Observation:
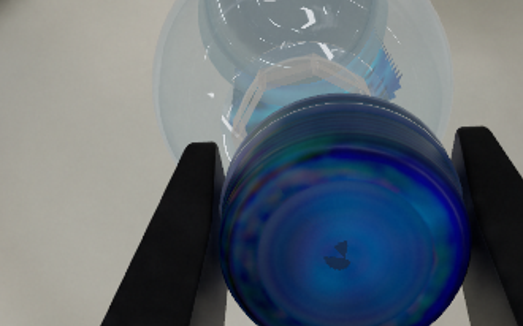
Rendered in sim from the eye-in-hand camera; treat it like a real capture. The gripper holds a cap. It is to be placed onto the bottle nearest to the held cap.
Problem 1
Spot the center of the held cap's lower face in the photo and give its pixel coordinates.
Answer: (338, 199)
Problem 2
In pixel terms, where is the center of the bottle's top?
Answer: (308, 142)
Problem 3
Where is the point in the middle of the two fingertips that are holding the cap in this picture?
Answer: (321, 154)
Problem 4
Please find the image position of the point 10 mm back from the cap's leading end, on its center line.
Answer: (342, 235)
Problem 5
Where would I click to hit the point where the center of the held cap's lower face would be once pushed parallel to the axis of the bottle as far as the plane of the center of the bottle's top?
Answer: (325, 128)
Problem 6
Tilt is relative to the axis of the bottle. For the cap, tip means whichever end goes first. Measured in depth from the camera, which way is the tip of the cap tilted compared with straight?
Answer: Toward the camera
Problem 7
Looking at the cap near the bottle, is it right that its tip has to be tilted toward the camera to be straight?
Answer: No
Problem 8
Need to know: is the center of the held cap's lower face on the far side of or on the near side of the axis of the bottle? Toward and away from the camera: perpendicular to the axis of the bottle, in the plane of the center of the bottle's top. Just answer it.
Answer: near side
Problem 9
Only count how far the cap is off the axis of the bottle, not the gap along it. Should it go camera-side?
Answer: No.
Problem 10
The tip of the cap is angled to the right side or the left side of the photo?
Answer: It is angled to the right side.
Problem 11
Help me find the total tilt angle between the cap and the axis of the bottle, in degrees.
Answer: 6
